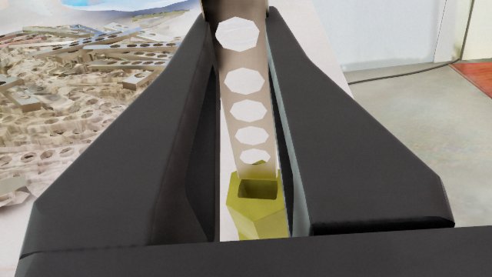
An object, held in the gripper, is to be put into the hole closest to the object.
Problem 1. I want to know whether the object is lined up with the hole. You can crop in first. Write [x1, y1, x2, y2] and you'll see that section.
[150, 80, 310, 240]
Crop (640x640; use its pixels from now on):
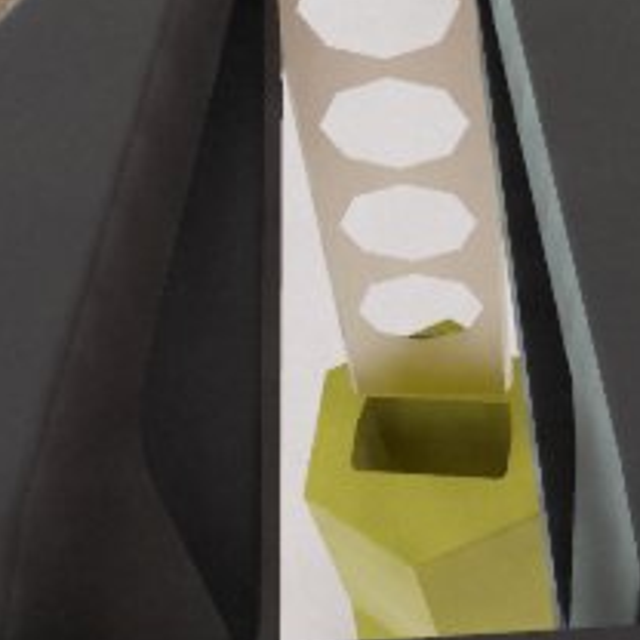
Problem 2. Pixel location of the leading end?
(432, 366)
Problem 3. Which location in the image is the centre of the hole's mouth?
(432, 436)
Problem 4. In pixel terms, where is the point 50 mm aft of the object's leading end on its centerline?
(395, 68)
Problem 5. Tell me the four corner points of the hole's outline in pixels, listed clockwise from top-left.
(361, 395), (515, 403), (506, 479), (348, 470)
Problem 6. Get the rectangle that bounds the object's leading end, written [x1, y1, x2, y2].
[354, 333, 511, 399]
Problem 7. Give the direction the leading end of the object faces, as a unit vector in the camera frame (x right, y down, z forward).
[0.09, 0.57, 0.82]
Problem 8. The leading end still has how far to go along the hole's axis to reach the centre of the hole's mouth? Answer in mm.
9.7 mm
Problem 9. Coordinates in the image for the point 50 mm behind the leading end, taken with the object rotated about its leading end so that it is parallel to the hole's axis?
(353, 74)
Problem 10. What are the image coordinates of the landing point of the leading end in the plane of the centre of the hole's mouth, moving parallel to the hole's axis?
(444, 408)
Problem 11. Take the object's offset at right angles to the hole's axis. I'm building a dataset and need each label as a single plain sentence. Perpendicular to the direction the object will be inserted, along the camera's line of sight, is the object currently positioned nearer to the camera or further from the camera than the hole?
It is positioned further from the camera.
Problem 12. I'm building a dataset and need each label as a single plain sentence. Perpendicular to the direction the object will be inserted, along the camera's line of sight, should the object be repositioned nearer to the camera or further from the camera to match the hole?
It should be repositioned nearer to the camera.
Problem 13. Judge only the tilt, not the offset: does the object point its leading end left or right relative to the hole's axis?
Left
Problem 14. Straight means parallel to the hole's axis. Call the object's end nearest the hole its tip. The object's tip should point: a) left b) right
b
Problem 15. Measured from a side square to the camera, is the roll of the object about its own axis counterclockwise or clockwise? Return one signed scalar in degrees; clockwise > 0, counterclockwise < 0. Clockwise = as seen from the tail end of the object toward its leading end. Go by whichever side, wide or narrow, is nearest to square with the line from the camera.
7
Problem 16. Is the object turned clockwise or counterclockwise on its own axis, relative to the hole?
Counterclockwise
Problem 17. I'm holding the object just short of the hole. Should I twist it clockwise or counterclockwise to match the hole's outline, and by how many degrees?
Clockwise, 6 degrees.
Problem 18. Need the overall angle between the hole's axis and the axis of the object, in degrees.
4°
